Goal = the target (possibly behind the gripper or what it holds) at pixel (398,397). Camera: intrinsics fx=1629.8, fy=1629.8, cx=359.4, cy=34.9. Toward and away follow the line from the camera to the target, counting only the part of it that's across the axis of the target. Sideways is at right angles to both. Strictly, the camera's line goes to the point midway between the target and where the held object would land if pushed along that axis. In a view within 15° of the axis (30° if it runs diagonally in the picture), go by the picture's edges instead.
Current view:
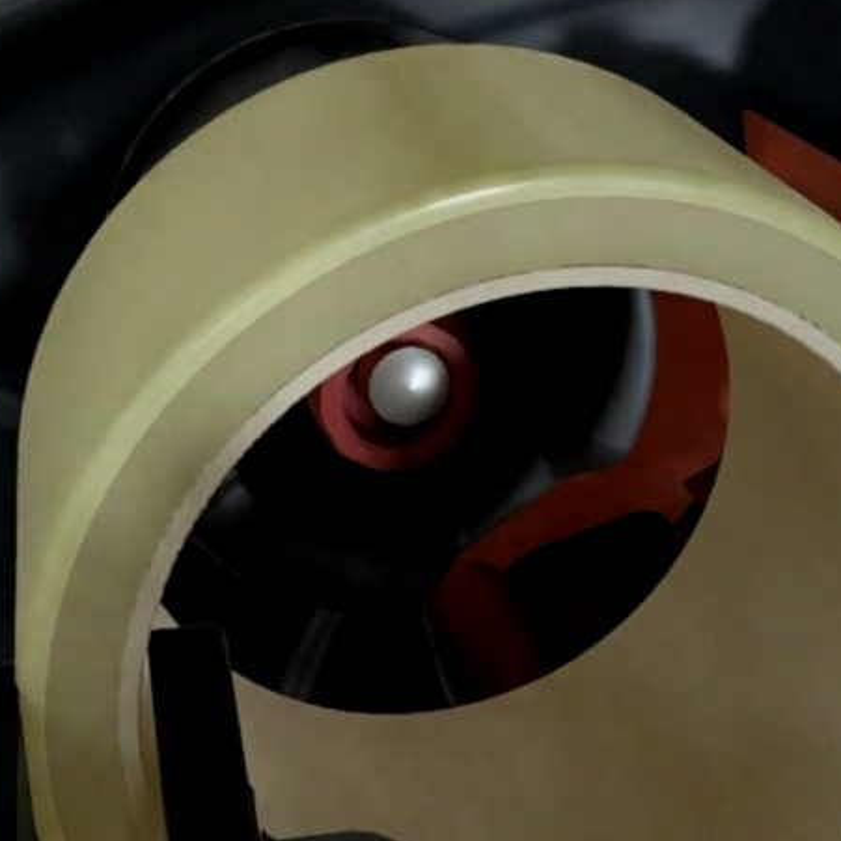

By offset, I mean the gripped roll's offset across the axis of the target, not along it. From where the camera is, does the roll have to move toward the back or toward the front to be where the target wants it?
back
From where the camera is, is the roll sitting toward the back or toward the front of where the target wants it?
front
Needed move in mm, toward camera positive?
-5 mm
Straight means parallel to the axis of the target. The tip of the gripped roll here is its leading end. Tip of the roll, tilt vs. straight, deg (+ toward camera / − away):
3°
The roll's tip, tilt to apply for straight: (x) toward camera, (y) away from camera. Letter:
y
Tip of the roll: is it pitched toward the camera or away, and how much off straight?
Toward, 3°
